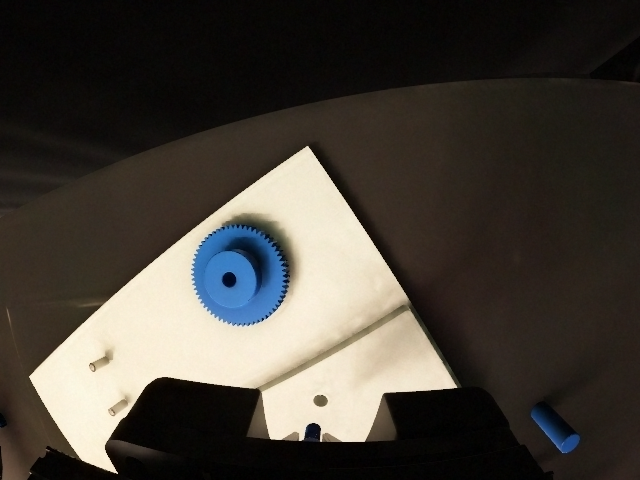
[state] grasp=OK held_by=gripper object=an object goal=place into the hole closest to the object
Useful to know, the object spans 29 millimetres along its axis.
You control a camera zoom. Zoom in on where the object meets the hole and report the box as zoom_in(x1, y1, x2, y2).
zoom_in(270, 360, 370, 460)
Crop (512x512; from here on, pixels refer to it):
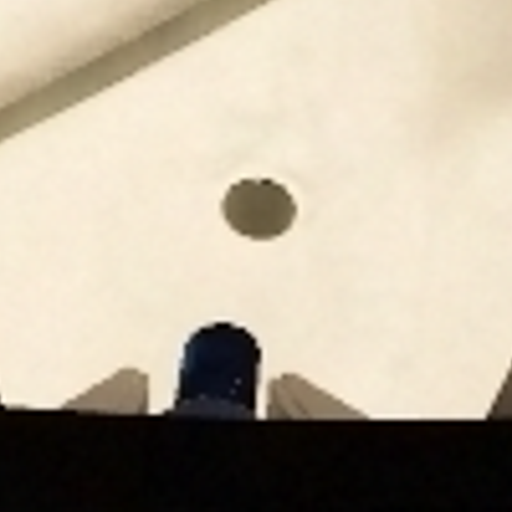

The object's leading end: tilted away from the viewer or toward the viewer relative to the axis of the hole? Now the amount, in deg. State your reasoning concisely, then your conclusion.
If it were straight, the object would be seen about 36° from end-on
It's seen about 29° from end-on
Its tail end leans 36 - 29 = 7° toward the viewer, so its leading end points away from the viewer
So: Away, 7°
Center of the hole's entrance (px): [259, 209]
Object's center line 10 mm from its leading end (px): [216, 398]
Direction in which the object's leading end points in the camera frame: [0.04, 0.08, 1.00]
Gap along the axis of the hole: 28.9 mm
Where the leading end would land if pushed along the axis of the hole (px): [254, 219]
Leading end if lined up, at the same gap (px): [227, 341]
